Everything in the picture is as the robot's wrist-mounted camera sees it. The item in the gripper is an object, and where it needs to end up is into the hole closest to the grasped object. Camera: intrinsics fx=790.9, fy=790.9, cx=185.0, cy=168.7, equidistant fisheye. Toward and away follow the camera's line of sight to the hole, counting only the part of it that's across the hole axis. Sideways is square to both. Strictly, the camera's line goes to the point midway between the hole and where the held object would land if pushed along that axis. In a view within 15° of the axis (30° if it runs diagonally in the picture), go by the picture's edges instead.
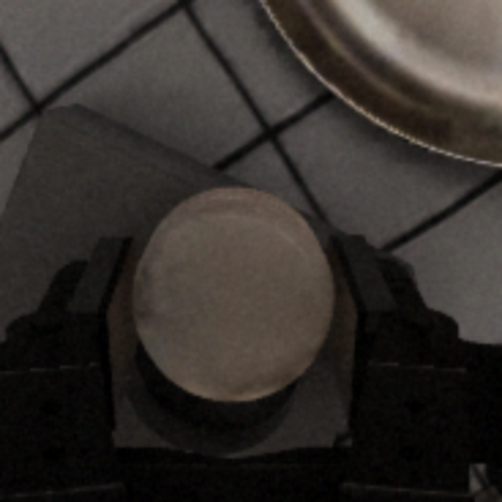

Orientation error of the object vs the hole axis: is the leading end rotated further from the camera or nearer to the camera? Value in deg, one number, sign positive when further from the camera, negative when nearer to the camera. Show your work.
Leading end at (232, 280)
20 mm back along its center line: (232, 309)
If it were straight, that would be at (215, 311)
The difference has a component of 9.3 px nearer to the camera
At about 5.15 px/mm, that's 9.3 / 5.15 = 1.8 mm
Its tail end leans asin(1.8 / 20) = 5° that way, so its leading end points further from the camera
Final answer: 5
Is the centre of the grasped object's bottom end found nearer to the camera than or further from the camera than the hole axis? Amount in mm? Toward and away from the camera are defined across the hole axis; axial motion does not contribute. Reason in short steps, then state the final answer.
Leading end at (232, 280), hole at (207, 371)
Gap along the axis ≈ 7.8 mm
Pushed straight in, it lands at (238, 270)
Its miss has a component of 103.4 px nearer to the camera
Scale that way ≈ 4.22 px/mm
Offset = 103.4 / 4.22 = 24.5 mm
Final answer: nearer, 24.5 mm
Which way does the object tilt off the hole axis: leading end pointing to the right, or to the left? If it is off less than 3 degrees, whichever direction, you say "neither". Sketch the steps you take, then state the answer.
Leading end at (232, 280)
20 mm back along its center line: (232, 309)
If it were straight, that would be at (215, 311)
The difference has a component of 14.6 px to the right
At about 5.51 px/mm, that's 14.6 / 5.51 = 2.6 mm
Its tail end leans asin(2.6 / 20) = 7° that way, so its leading end points to the left
Final answer: left
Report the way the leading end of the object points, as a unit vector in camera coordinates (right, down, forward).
[0.06, -0.12, 0.99]
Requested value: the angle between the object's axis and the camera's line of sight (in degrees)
15 degrees
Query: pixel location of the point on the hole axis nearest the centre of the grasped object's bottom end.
(200, 384)
